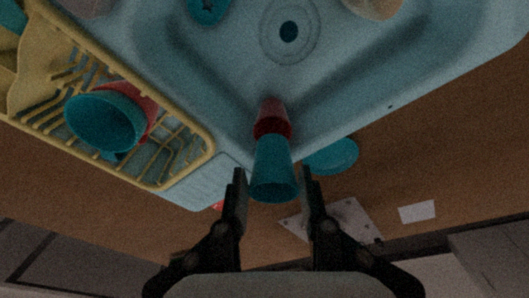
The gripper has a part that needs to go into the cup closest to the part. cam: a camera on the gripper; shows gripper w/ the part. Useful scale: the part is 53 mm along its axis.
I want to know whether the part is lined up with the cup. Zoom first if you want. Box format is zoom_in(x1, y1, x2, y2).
zoom_in(200, 90, 330, 220)
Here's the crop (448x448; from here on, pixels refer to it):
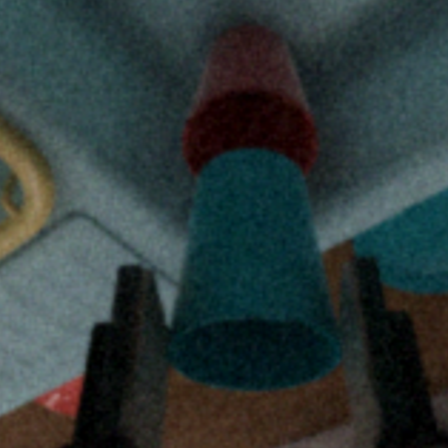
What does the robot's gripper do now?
Tilt the part's tail end 10 degrees to the near side, pivoting on its leading end. Move the part 2.5 mm to the near side. Then push it straight in.
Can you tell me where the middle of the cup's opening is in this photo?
(249, 148)
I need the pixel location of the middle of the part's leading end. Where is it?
(250, 184)
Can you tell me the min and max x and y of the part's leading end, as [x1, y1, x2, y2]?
[196, 147, 304, 217]
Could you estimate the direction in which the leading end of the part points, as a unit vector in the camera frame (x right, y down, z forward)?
[0.01, -0.78, 0.62]
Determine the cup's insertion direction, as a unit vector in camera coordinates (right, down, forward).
[0.03, -0.66, 0.75]
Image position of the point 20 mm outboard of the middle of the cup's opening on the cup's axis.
(250, 190)
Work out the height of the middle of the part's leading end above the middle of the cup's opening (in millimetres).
14.6
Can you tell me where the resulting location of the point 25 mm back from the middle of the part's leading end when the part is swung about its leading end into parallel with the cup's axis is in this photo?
(251, 246)
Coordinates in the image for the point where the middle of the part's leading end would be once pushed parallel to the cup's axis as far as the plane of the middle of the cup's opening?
(250, 154)
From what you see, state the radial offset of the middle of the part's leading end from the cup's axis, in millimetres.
2.5
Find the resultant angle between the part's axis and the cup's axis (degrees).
10
